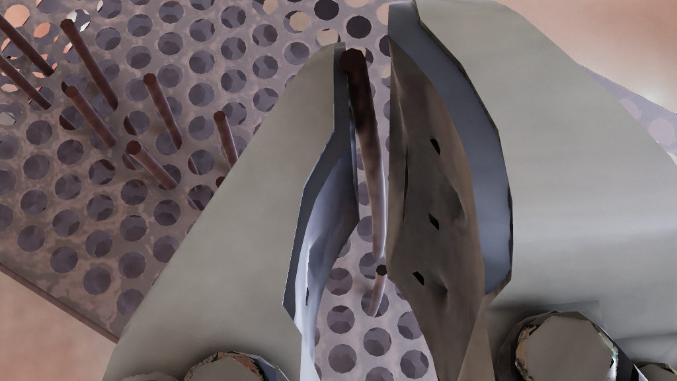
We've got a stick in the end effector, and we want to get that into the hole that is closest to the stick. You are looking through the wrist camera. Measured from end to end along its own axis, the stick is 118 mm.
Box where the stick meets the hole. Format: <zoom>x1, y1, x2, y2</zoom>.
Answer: <zoom>310, 210, 410, 310</zoom>
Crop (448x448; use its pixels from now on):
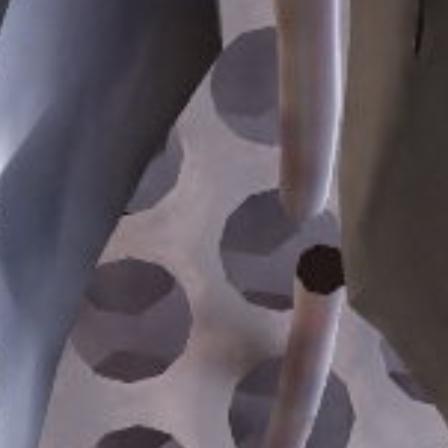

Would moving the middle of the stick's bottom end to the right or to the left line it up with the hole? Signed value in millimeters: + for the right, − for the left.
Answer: -0.6

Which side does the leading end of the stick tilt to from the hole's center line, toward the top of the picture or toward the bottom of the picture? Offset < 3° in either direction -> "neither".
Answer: neither

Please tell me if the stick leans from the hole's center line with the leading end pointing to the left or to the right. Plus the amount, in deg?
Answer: right, 4°

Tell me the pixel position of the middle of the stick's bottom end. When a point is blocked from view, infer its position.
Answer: (303, 197)

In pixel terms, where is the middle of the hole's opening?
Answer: (281, 249)

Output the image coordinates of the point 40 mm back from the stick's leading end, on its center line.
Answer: (282, 36)

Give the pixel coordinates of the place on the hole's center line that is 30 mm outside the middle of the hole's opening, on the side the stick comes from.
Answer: (302, 154)

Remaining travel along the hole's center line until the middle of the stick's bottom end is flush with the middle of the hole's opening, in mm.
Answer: Unclear from nearly end-on: about 0 to 22 mm. A look from the side would settle it.

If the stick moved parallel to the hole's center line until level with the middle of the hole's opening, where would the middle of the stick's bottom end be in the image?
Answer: (290, 253)

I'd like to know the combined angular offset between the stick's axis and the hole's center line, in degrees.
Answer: 4°
